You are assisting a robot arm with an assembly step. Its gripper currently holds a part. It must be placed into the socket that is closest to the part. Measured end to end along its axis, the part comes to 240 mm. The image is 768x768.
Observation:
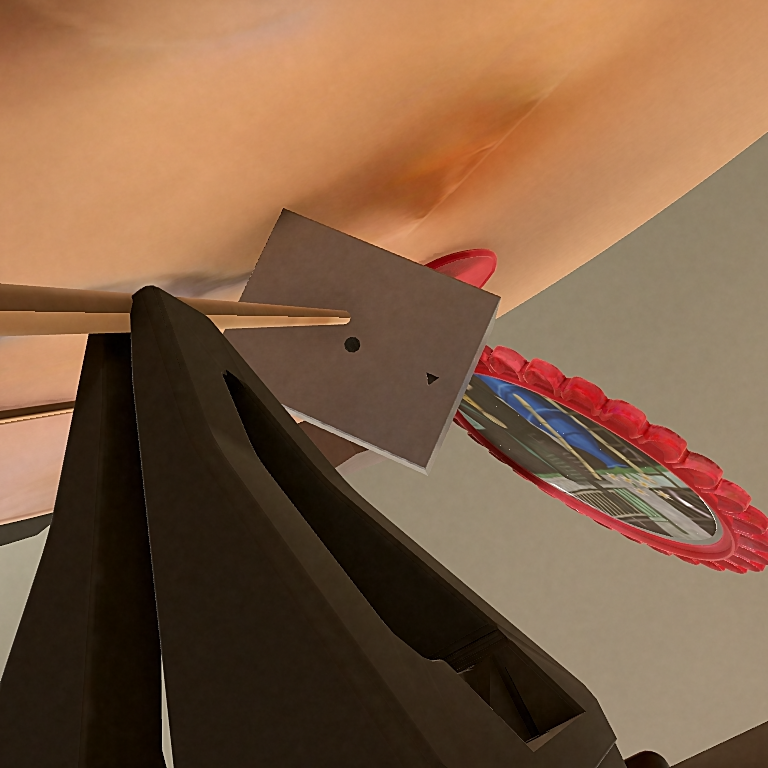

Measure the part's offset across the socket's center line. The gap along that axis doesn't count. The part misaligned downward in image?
No
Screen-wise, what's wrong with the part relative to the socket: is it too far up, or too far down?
It's too far up on the screen.
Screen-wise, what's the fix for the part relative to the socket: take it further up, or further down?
Take it further down on the screen.
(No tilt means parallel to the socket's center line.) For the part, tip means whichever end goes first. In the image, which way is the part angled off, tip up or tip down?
Tip up
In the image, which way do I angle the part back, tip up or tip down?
Tip down
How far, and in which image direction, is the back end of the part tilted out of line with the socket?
6.1° to the left
